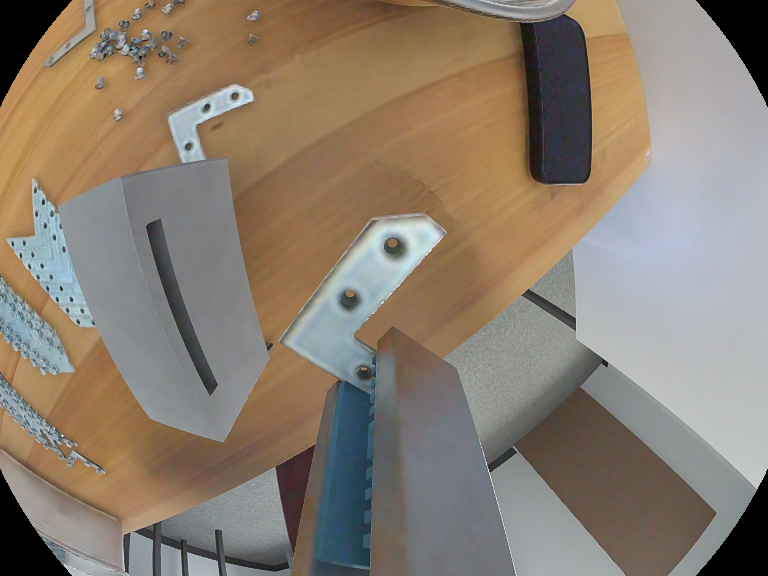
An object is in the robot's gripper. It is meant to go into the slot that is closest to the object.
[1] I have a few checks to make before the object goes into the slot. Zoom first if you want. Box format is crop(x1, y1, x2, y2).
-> crop(50, 90, 470, 510)
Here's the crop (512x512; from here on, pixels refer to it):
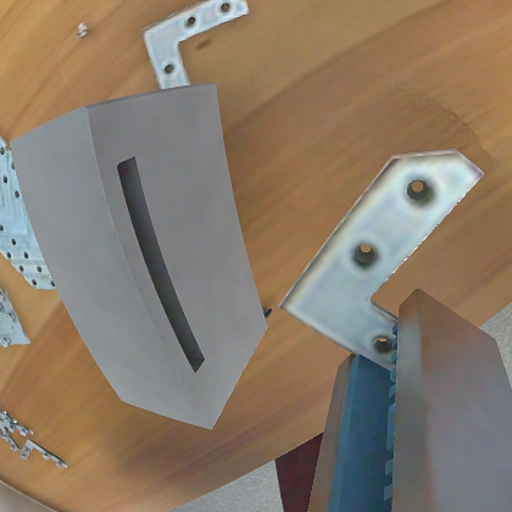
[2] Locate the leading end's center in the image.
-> (279, 304)
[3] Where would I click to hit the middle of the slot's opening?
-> (161, 278)
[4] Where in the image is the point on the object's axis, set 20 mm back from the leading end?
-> (374, 299)
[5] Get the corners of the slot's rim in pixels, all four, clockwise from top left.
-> (116, 164), (135, 156), (205, 359), (195, 374)
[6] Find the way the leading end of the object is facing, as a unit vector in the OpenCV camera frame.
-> [-0.99, 0.09, 0.07]
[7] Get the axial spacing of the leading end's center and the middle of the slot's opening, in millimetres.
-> 26.9
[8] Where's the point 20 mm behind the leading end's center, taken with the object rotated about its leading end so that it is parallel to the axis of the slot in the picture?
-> (374, 309)
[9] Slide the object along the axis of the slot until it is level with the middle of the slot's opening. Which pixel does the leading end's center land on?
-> (180, 296)
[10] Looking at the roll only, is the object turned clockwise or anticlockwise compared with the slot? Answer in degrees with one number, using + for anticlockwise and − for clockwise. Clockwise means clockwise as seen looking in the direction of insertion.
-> -1
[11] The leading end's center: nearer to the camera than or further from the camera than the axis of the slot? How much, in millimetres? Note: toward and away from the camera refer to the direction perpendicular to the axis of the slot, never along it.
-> 7.1 mm further
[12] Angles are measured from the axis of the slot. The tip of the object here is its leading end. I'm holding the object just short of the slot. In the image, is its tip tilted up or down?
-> Down
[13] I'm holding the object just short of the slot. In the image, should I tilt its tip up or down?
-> Up
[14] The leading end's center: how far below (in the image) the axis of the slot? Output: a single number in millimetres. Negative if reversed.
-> +3.7
